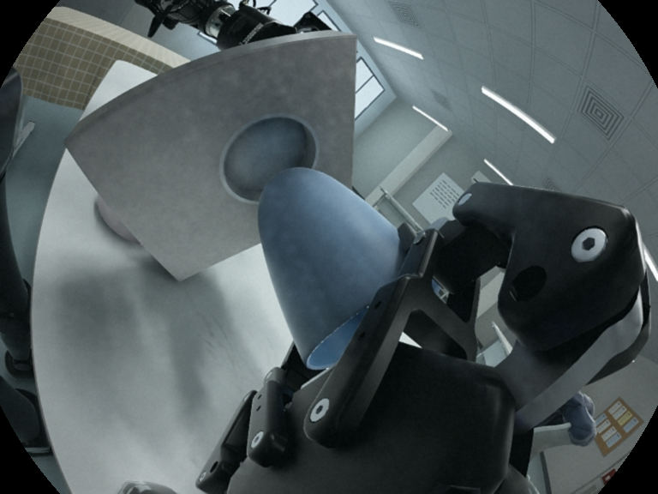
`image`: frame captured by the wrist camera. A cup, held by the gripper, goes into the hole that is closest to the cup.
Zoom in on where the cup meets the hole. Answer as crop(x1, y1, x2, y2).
crop(150, 50, 490, 390)
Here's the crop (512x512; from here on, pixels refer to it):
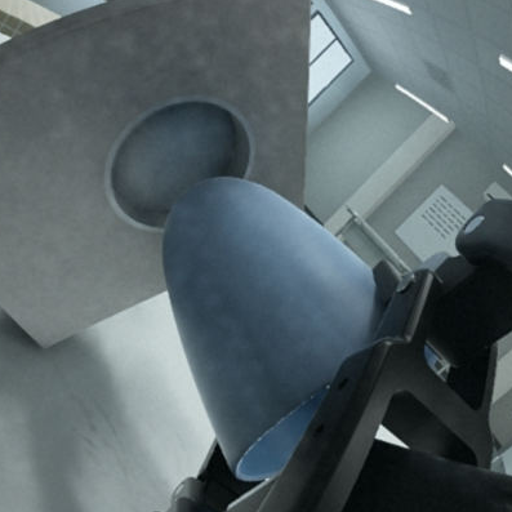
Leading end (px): (212, 220)
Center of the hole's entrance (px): (183, 169)
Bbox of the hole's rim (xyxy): [110, 101, 249, 227]
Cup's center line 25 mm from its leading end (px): (233, 251)
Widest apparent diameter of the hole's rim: 148 px
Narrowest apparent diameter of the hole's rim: 116 px
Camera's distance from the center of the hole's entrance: 16.2 cm
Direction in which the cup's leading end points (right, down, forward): [-0.46, -0.68, 0.57]
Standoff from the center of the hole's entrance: 3 mm
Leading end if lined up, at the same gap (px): (186, 173)
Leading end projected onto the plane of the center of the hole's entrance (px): (210, 216)

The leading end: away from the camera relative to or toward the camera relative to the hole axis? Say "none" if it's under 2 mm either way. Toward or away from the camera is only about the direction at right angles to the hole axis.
Away

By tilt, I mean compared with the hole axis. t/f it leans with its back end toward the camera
true

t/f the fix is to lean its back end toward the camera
false
